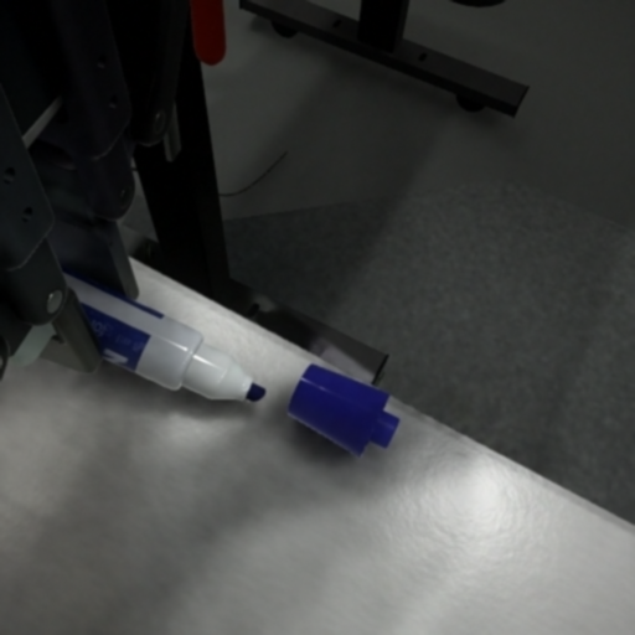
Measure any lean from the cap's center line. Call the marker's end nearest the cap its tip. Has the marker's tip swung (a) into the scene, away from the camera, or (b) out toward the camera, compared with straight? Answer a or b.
a
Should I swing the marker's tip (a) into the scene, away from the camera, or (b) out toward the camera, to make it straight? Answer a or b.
b
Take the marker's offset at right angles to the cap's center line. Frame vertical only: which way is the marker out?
Toward the bottom
